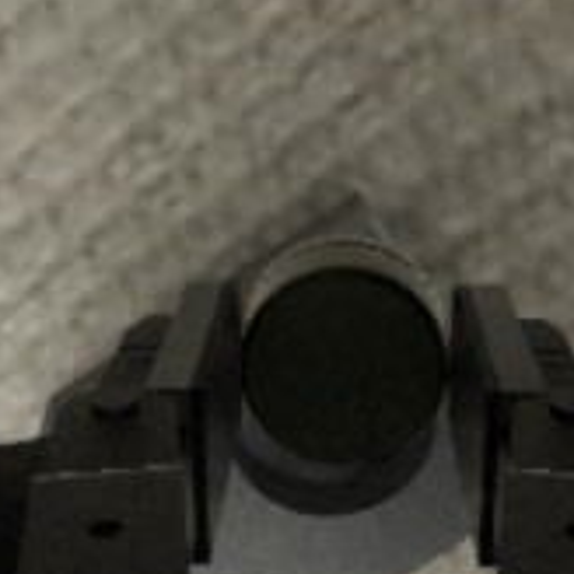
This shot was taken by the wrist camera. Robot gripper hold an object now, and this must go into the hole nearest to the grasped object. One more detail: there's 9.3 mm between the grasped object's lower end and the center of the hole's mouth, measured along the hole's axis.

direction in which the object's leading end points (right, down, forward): [0.00, -0.23, 0.97]
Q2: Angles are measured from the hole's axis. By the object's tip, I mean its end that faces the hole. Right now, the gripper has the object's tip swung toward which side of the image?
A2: Right
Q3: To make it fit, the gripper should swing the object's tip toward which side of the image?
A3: Left
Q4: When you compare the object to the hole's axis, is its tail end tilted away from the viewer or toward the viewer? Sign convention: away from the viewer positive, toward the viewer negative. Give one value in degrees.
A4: -7.7
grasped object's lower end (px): [344, 332]
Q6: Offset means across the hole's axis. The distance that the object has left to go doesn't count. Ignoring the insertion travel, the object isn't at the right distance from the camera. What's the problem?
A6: It's too close to the camera.
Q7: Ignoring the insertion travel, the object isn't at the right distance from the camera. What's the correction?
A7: Move it farther from the camera.
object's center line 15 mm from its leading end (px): [343, 364]
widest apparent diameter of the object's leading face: 201 px
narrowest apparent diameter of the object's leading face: 191 px
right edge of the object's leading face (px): [443, 313]
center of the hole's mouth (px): [333, 426]
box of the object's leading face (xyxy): [244, 234, 444, 425]
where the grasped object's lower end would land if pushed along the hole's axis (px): [338, 308]
